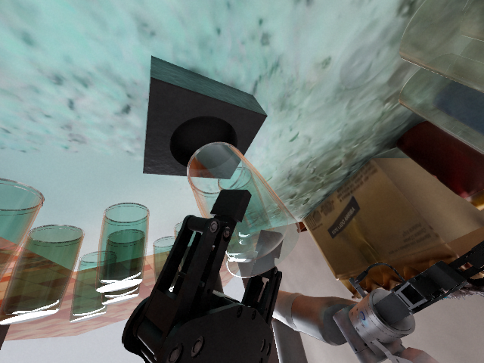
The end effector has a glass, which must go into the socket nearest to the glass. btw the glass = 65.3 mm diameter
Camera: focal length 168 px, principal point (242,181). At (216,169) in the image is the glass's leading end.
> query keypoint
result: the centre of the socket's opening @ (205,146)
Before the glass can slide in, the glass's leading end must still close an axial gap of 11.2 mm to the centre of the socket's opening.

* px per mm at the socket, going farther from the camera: 0.8
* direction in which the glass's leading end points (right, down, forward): [-0.39, -0.50, 0.77]
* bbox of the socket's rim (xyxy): [169, 116, 237, 169]
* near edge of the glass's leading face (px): (208,143)
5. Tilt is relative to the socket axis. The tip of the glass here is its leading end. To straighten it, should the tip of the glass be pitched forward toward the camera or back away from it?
The tip should be pitched forward toward the camera.
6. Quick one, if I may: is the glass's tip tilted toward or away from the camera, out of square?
Away
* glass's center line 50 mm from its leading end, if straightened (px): (228,208)
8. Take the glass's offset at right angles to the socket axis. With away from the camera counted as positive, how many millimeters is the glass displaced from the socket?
25.9 mm
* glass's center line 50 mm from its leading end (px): (232,195)
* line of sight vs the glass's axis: 32°
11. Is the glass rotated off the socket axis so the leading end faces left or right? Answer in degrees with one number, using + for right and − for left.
-8
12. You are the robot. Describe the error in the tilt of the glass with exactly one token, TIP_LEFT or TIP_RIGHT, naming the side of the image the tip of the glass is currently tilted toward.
TIP_LEFT
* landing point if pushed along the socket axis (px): (214,162)
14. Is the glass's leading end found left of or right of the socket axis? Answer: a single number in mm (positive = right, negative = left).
+4.6
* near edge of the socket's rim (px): (196,117)
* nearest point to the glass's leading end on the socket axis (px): (207,154)
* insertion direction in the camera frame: [-0.30, -0.77, 0.57]
